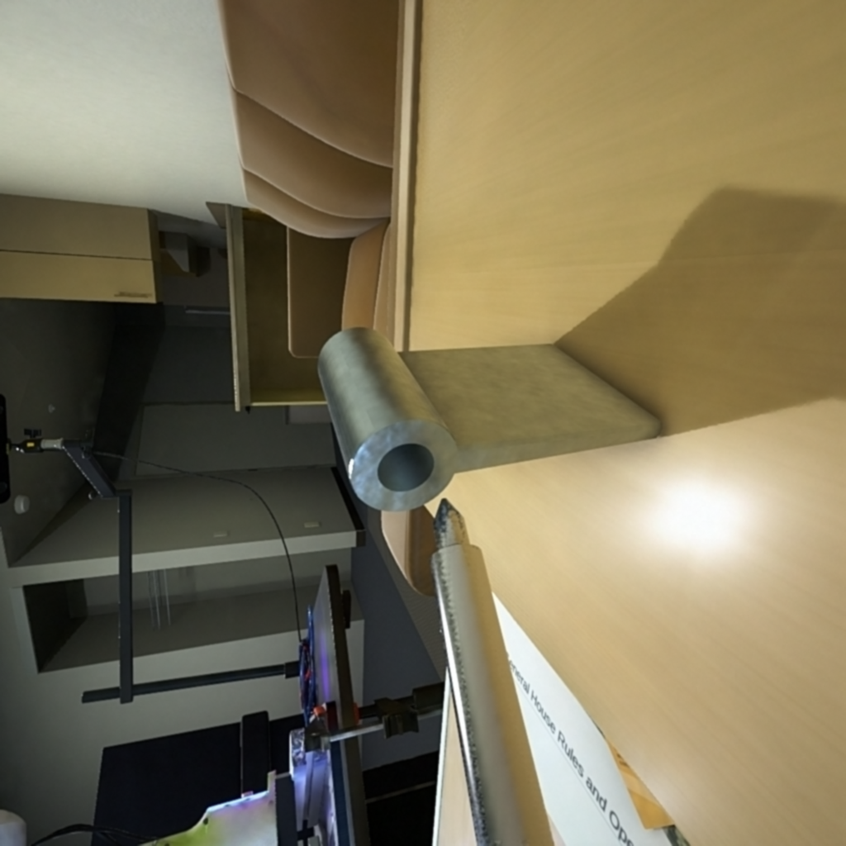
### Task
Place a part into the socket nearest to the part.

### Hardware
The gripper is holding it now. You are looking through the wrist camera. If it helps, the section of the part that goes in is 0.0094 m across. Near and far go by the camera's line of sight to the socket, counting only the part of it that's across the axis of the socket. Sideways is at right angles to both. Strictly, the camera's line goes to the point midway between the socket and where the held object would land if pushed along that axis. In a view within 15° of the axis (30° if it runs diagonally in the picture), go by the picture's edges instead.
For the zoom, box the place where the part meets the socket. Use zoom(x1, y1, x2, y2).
zoom(280, 370, 610, 700)
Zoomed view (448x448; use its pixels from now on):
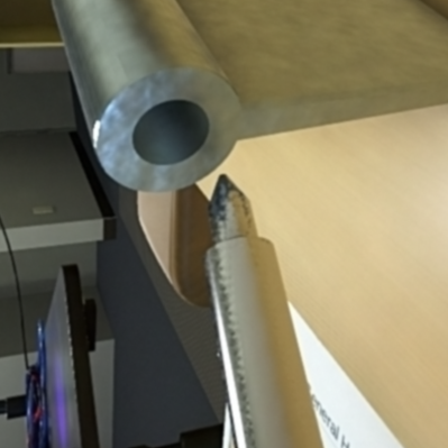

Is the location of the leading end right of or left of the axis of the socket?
right

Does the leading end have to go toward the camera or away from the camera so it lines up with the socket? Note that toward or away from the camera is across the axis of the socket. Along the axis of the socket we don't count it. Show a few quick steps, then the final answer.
Leading end at [222, 176], socket at [171, 133]
Gap along the axis ≈ 2.9 mm
Pushed straight in, it lands at [216, 163]
Its miss has a component of 47.2 px away from the camera
Scale that way ≈ 5.36 px/mm
Offset = 47.2 / 5.36 = 8.8 mm
Answer: toward

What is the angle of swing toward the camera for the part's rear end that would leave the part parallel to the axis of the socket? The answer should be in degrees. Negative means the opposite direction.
13

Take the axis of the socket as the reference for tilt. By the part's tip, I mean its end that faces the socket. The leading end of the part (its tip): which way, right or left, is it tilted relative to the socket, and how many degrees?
Right, 14°

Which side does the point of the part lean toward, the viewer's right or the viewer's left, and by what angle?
The viewer's right, 14°

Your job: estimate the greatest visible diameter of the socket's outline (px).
80 px

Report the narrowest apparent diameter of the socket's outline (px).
62 px

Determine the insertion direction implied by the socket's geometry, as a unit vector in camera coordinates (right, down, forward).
[-0.30, -0.50, 0.81]

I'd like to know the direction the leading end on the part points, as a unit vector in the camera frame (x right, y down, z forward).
[-0.14, -0.74, 0.66]

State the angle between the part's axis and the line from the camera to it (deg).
58°

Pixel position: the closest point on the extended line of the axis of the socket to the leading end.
[177, 145]
